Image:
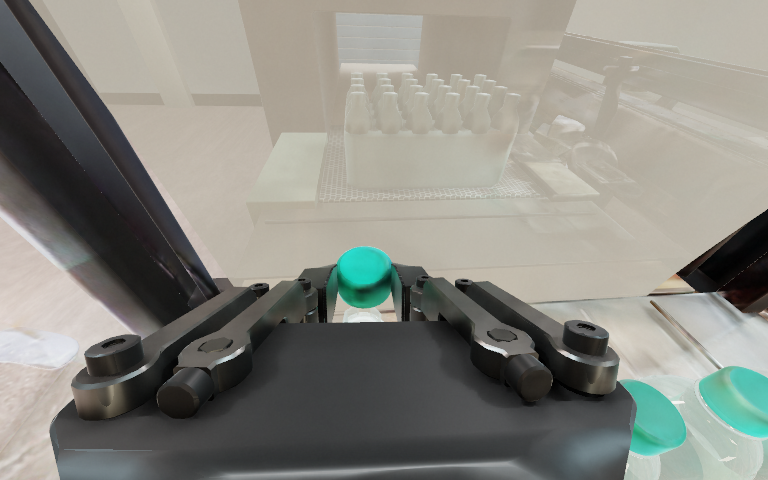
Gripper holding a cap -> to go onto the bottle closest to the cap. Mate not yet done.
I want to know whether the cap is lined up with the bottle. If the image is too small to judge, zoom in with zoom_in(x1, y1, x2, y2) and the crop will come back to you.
zoom_in(290, 240, 420, 370)
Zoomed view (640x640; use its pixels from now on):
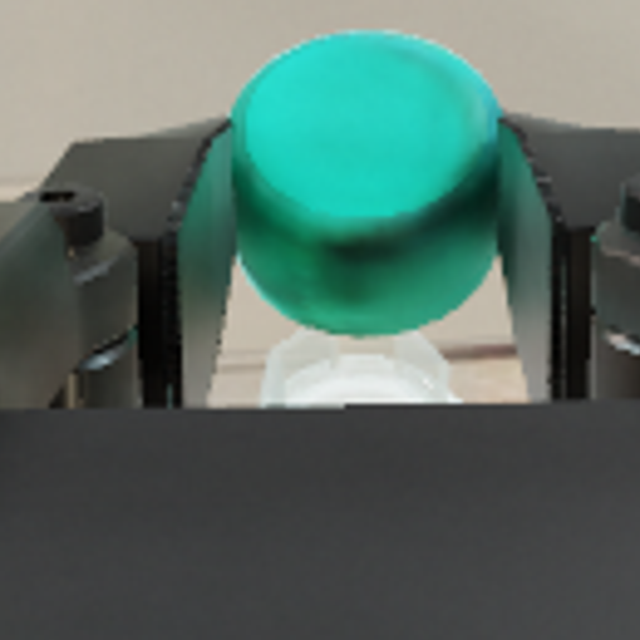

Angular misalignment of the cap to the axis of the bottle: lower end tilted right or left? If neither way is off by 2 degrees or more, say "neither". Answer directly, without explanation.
neither

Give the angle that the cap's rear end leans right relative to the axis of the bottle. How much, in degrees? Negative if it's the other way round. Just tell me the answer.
0

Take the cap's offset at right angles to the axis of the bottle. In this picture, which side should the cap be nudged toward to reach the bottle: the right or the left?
It should be nudged toward the left.

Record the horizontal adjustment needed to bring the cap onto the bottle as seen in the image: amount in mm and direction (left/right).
2.2 mm left

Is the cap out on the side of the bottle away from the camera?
Yes

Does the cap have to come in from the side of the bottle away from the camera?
Yes

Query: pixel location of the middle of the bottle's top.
(355, 390)

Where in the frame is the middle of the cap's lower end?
(367, 224)

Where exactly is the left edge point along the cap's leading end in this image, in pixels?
(232, 229)

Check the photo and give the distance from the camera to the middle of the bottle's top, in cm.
18.0 cm

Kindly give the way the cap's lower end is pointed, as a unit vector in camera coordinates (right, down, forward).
[-0.04, 0.73, 0.68]

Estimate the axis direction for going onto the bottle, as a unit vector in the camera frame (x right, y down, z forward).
[-0.03, 0.75, 0.66]

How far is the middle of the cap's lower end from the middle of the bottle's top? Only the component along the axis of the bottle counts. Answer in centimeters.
2.94 cm

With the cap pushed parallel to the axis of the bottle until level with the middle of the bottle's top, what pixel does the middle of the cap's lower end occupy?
(371, 370)

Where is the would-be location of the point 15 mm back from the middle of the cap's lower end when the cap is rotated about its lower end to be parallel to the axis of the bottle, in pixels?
(365, 134)

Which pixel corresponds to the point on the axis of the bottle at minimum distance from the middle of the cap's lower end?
(349, 243)
